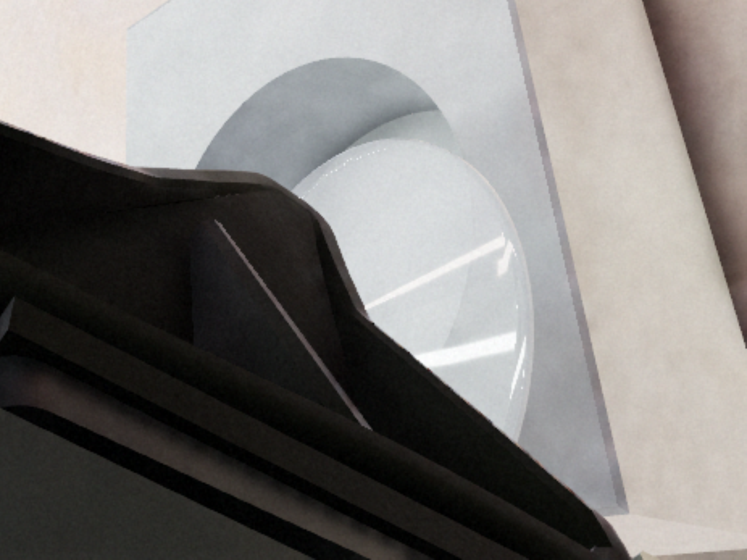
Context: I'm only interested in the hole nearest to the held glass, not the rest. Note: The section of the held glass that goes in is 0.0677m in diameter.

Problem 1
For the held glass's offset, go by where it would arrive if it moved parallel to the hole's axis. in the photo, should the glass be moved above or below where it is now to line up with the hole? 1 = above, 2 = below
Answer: 1
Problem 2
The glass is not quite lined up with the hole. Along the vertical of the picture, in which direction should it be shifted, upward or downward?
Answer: Upward
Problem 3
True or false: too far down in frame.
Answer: True
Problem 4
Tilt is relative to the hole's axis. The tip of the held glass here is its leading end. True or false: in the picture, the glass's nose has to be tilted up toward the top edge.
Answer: True
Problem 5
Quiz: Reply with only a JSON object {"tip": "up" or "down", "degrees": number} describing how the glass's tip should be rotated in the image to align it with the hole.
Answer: {"tip": "up", "degrees": 4}
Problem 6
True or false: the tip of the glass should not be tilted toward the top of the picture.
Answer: False
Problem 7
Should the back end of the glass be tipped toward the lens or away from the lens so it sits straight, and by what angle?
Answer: Toward the lens, 11°
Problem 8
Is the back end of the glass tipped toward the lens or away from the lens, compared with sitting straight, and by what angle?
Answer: Away from the lens, 11°
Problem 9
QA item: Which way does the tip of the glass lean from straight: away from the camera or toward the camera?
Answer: The tip leans 11° toward the camera.
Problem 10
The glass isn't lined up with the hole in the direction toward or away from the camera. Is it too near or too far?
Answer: Too near
